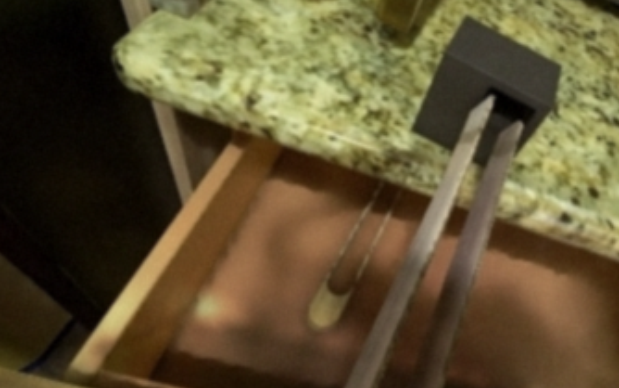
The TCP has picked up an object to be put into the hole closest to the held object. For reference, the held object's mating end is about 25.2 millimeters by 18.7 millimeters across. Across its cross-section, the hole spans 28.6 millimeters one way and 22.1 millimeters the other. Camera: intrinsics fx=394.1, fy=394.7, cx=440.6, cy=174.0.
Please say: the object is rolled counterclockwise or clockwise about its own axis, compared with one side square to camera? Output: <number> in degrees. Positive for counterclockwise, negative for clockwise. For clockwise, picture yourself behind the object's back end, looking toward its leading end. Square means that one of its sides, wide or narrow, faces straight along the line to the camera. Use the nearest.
-28

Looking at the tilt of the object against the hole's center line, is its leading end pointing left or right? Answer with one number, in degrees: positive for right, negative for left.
1

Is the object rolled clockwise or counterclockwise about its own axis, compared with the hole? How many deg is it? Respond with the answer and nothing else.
18° clockwise

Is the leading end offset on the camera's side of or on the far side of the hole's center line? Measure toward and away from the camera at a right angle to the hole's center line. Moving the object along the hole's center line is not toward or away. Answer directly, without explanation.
Far side

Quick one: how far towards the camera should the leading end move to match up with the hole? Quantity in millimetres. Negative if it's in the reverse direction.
2.4
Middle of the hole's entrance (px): (504, 112)
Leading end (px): (497, 116)
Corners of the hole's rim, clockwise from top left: (490, 86), (537, 110), (517, 136), (473, 114)
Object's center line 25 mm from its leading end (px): (486, 144)
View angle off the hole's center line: 37°
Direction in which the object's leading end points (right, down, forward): [0.32, -0.69, 0.65]
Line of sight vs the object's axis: 39°
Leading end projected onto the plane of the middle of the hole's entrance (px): (498, 114)
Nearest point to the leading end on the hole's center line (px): (503, 114)
